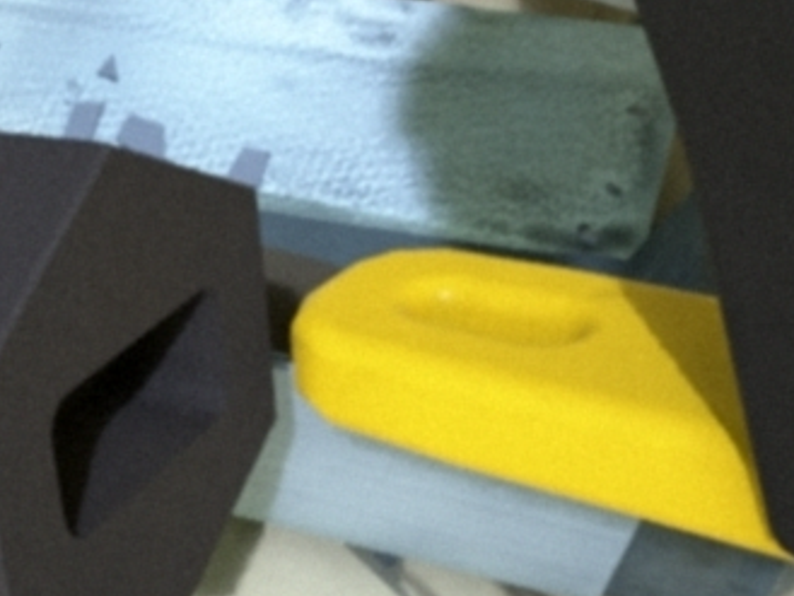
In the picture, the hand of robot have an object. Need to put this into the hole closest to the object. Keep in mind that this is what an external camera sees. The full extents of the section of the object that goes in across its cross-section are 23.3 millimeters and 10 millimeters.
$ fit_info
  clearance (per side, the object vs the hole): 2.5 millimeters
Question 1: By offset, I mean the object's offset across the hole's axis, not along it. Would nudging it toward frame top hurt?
Yes

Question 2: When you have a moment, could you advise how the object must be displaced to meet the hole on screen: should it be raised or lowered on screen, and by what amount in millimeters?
Lowered, 12.1 mm

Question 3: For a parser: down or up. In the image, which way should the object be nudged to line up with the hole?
down

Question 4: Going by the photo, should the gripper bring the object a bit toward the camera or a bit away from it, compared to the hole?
A bit toward the camera, 13.9 mm.

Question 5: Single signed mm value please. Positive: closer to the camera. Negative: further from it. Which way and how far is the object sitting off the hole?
-13.9

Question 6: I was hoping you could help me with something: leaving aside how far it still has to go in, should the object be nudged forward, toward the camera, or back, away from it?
forward

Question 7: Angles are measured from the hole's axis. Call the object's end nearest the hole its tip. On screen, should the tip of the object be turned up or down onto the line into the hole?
down

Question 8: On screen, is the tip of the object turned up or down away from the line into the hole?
up

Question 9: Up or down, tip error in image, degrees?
Up 3°

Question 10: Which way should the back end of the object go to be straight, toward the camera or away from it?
Away from the camera, by 5°.

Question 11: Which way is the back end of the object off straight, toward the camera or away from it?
Toward the camera, by 5°.
